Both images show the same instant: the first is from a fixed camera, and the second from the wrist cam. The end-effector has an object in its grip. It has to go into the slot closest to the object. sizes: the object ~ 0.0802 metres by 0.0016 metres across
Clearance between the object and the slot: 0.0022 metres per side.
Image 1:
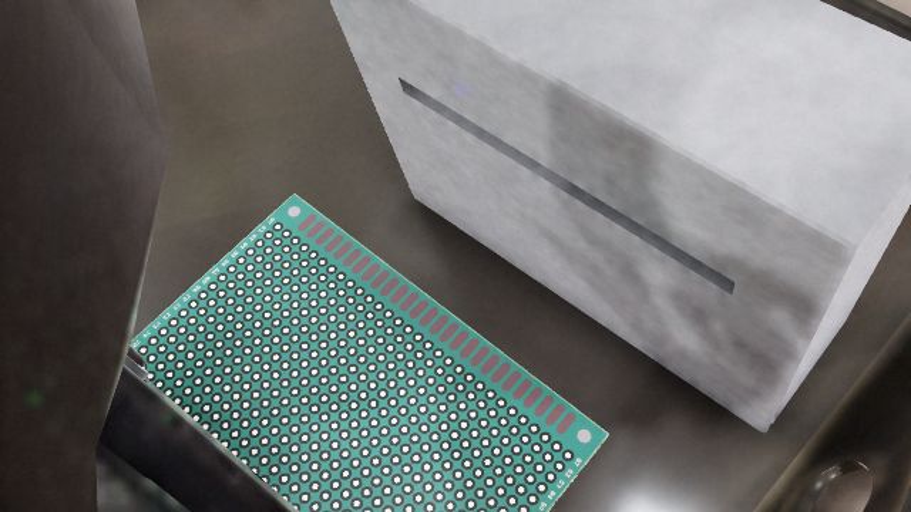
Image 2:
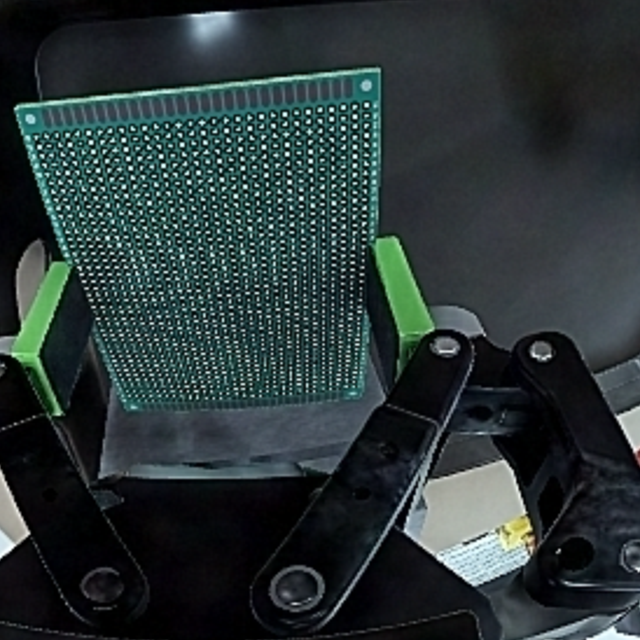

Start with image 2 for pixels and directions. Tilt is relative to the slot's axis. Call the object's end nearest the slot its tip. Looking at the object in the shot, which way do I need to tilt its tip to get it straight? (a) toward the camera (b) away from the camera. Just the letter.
a

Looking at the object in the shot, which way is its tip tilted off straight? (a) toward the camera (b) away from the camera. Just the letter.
b

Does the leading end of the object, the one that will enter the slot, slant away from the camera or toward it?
away

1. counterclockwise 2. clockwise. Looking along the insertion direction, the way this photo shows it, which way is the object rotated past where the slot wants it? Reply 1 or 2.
2

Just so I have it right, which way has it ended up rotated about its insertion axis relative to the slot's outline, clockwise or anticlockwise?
Clockwise

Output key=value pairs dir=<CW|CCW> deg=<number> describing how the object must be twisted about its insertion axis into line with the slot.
dir=CCW deg=5
